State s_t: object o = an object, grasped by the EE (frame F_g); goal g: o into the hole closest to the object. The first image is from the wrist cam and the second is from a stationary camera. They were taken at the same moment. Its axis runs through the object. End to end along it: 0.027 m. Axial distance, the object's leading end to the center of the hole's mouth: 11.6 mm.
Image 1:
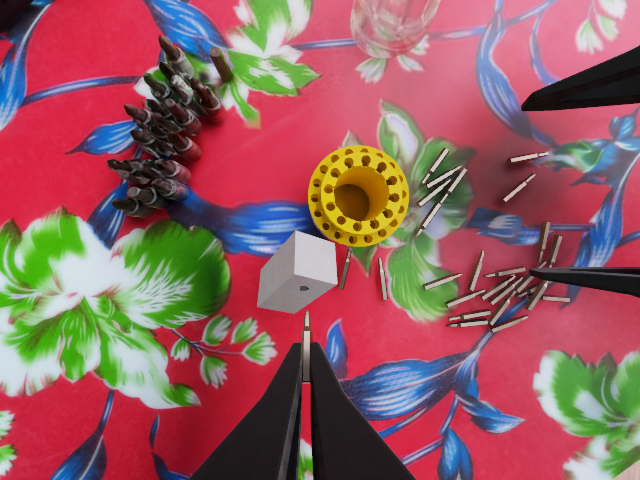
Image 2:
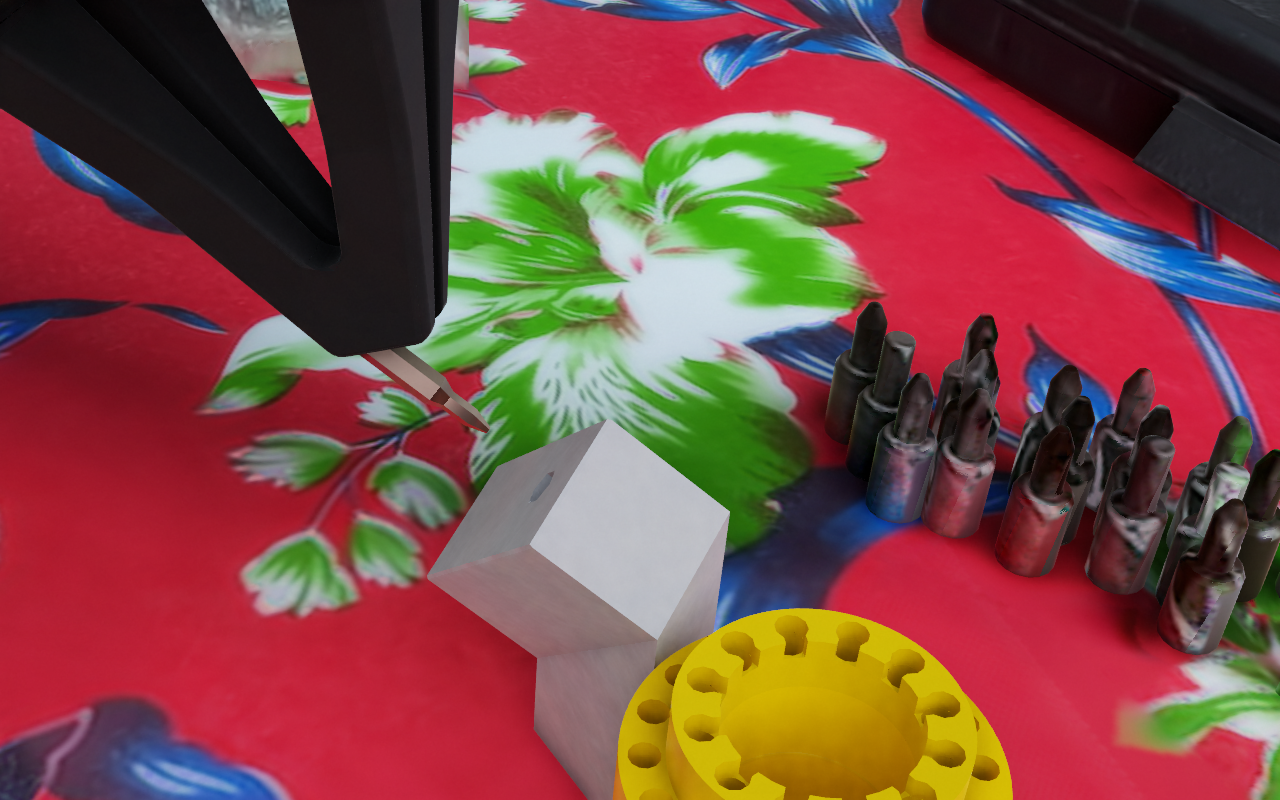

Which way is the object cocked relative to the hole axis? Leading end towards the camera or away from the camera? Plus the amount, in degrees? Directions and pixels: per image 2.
towards, 1.4°

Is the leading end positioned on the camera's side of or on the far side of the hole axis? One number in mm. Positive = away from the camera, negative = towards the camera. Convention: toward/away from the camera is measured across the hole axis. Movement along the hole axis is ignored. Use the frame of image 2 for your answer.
-4.1

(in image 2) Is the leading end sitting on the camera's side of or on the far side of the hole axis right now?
camera's side

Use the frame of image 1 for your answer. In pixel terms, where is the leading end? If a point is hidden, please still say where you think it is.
[307, 310]

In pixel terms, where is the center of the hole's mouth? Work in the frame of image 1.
[302, 288]

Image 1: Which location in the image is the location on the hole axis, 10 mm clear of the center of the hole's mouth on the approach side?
[302, 310]

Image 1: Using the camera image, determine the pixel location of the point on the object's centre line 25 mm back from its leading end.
[306, 376]

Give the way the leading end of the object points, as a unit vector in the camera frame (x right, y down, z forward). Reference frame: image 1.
[-0.01, -0.84, 0.55]

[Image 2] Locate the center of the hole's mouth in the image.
[541, 486]

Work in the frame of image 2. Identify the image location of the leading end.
[488, 430]

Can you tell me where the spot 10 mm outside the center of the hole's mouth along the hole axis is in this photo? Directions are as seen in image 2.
[485, 444]

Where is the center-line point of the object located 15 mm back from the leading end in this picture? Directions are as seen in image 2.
[398, 363]

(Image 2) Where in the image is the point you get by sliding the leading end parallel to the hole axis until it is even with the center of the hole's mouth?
[555, 480]

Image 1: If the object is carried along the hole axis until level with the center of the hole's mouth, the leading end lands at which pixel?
[307, 284]

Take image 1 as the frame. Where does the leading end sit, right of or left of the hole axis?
right

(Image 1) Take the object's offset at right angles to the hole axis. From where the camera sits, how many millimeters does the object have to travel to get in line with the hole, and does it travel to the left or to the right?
2.0 mm, to the left

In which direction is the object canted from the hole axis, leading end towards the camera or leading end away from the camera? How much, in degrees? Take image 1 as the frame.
towards, 1.1°

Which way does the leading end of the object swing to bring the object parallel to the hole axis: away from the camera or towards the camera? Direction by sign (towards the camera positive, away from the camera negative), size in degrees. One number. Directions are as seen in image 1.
-1.1
